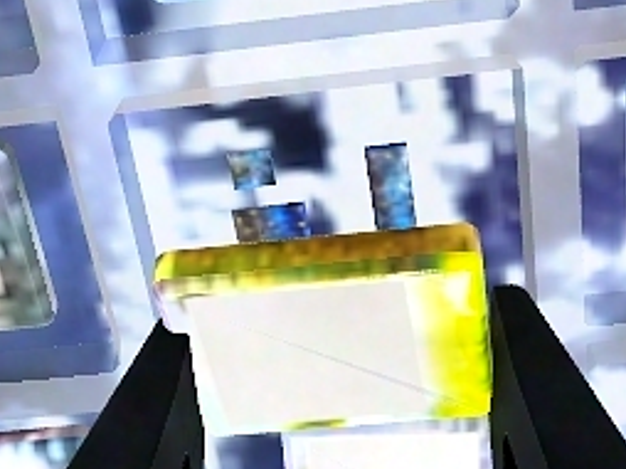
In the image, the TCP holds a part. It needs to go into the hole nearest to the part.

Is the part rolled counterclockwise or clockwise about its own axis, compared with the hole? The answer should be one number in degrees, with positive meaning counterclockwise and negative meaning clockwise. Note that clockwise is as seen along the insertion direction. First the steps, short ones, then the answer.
Across its leading end, its midline runs from (181, 328) to (486, 301)
Matched to the hole, that would run from (181, 327) to (486, 303)
So it's rolled about 1° counterclockwise
=> 1

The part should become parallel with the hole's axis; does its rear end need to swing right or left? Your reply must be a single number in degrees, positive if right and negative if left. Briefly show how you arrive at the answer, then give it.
Leading end at (331, 315)
10 mm back along its center line: (331, 394)
If it were straight, that would be at (332, 379)
The difference has a component of 0.5 px left
At about 10.11 px/mm, that's 0.5 / 10.11 = 0.0 mm
Its rear end leans asin(0.0 / 10) = 0° that way
=> 0

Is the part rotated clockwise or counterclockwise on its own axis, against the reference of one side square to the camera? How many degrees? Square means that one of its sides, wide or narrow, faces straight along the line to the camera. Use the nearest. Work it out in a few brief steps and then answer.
Across its leading end, its midline runs from (181, 328) to (486, 301)
Square to the camera, that would run from (178, 314) to (486, 316)
So it's rolled about 8° counterclockwise
=> 8 degrees counterclockwise

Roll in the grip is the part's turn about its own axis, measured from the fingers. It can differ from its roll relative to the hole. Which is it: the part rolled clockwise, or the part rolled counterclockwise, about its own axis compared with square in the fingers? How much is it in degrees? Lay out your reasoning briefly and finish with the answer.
Across its leading end, its midline runs from (181, 328) to (486, 301)
Square in the fingers, that would run from (178, 317) to (486, 314)
So it's rolled about 7° counterclockwise
=> 7 degrees counterclockwise

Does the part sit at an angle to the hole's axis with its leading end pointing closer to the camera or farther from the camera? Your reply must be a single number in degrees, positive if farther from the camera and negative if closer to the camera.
-13

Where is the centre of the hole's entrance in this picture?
(331, 228)

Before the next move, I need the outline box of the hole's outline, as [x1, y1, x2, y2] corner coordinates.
[104, 67, 539, 368]

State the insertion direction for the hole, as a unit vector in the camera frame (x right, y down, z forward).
[0.02, -0.48, 0.88]

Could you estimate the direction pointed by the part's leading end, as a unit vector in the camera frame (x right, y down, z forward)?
[0.02, -0.66, 0.75]

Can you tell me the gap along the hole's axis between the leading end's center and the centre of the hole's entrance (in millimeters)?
16.5

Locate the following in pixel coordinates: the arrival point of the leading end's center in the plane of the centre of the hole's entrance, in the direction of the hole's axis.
(331, 226)
